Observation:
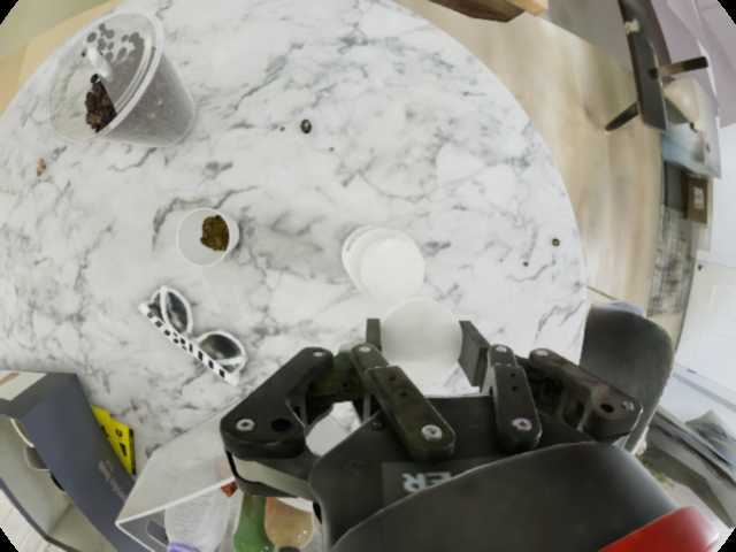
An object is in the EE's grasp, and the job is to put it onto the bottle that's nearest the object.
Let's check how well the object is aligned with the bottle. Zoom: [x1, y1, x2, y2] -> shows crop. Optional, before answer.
[270, 170, 520, 420]
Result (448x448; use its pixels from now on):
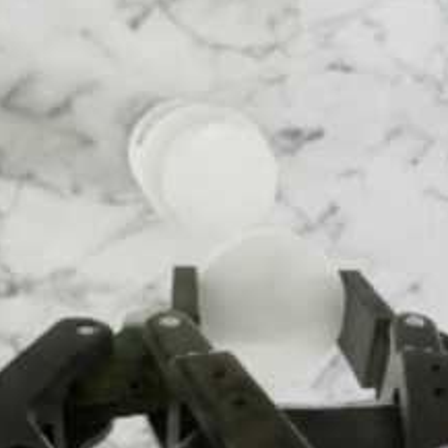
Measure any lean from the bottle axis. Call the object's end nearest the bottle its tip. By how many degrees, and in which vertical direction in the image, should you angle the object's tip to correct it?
8.6° up
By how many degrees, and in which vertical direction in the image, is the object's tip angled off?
8.6° down
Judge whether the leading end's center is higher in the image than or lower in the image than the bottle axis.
Lower
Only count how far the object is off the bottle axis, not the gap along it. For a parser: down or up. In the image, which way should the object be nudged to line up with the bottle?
up
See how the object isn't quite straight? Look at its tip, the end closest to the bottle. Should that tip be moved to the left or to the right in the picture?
Left
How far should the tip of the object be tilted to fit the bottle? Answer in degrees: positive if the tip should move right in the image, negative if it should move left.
-9.5°
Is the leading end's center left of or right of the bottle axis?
Right
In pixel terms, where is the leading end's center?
(263, 301)
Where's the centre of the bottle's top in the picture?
(224, 182)
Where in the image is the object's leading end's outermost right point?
(334, 297)
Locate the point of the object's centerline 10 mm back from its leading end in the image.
(268, 309)
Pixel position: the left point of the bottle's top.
(167, 184)
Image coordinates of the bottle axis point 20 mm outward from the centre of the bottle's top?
(240, 193)
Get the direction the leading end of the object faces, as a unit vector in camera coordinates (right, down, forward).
[-0.01, -0.04, 1.00]
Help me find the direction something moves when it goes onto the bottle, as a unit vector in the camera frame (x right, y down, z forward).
[-0.17, -0.19, 0.97]
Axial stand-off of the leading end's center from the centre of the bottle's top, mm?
34 mm
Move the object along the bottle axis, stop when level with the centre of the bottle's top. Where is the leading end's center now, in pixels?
(233, 267)
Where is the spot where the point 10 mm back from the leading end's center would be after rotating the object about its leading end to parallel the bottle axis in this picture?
(273, 314)
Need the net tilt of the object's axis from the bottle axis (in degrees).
12.9°
